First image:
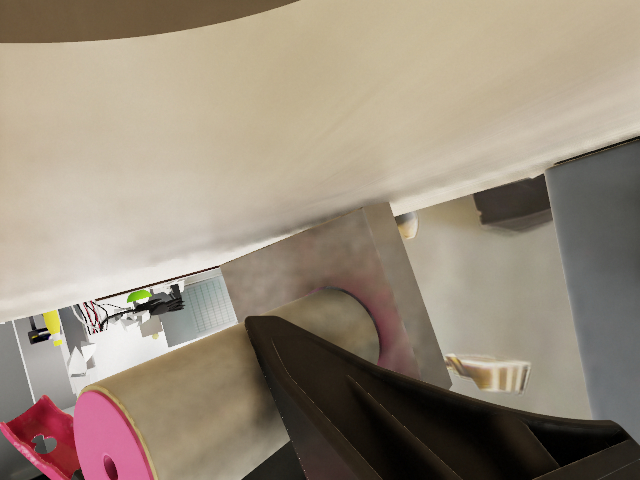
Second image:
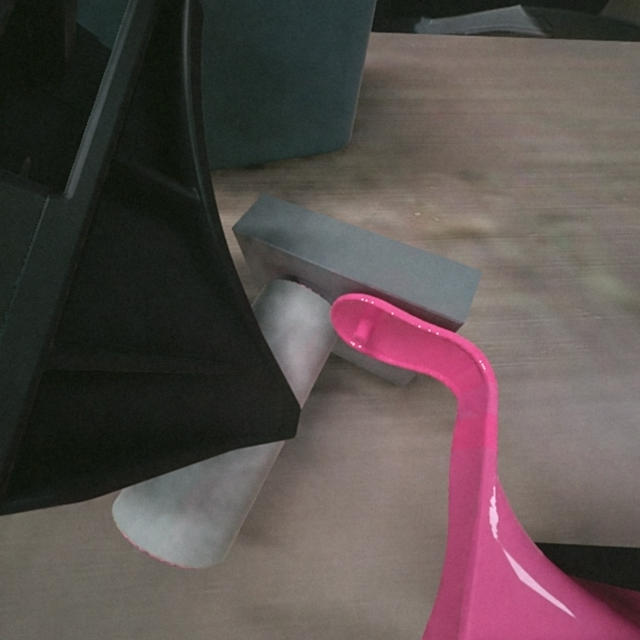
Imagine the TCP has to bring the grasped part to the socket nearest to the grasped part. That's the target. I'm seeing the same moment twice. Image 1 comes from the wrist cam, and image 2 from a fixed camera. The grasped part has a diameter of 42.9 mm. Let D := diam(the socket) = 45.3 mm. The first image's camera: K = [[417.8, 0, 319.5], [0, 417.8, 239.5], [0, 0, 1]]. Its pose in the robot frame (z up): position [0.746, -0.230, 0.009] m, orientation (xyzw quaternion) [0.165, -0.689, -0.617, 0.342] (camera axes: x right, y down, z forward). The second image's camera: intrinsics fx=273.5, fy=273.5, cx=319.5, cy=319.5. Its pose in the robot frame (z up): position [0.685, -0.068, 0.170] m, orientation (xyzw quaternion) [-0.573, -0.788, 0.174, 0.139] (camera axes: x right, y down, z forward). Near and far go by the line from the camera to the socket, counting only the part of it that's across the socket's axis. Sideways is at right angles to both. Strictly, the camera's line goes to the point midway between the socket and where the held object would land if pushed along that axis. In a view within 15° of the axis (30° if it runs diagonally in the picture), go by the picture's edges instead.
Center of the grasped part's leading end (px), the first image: (337, 336)
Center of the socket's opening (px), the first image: (335, 335)
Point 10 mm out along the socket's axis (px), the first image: (322, 344)
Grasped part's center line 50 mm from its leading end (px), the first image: (254, 384)
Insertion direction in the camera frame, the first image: [0.57, -0.16, 0.80]
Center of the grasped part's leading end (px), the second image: (304, 306)
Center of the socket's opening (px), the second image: (309, 306)
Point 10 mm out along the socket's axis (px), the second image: (299, 322)
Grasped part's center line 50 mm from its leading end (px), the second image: (248, 399)
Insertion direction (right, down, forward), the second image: [0.48, -0.79, 0.39]
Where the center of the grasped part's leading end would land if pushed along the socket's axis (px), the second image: (305, 304)
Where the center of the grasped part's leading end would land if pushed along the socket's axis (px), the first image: (339, 335)
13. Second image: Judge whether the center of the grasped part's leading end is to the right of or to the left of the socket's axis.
Left
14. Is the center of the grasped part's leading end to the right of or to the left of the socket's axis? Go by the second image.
Left
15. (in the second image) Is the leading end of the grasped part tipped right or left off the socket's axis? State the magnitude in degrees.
Left, 2°
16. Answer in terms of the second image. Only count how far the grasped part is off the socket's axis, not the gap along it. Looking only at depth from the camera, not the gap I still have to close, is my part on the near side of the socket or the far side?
It's on the far side.
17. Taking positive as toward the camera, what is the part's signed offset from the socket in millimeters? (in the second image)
-0.8 mm
